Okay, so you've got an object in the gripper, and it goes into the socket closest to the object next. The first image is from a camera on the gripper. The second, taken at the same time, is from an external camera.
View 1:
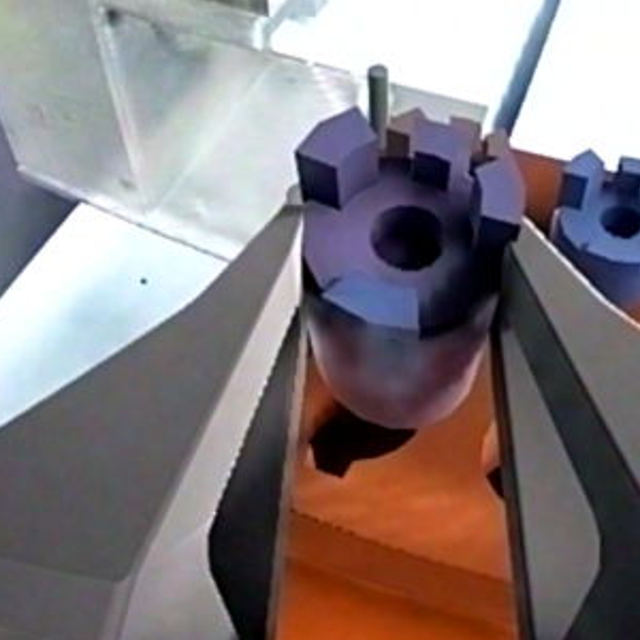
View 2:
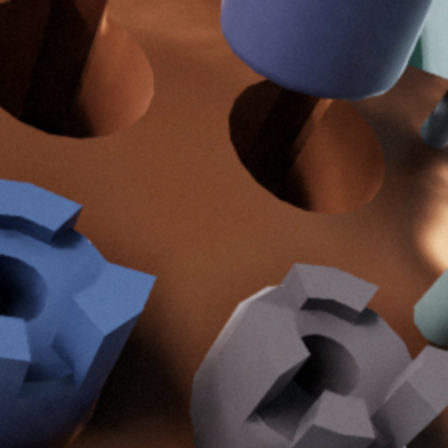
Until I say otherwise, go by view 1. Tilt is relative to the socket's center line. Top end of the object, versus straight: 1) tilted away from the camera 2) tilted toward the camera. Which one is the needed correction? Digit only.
1

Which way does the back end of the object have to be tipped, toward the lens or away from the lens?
Away from the lens

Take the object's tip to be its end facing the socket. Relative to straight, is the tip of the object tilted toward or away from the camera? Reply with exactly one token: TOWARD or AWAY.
AWAY

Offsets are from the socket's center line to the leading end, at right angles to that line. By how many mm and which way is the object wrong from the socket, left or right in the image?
9 mm right

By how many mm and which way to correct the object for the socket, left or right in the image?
9 mm left
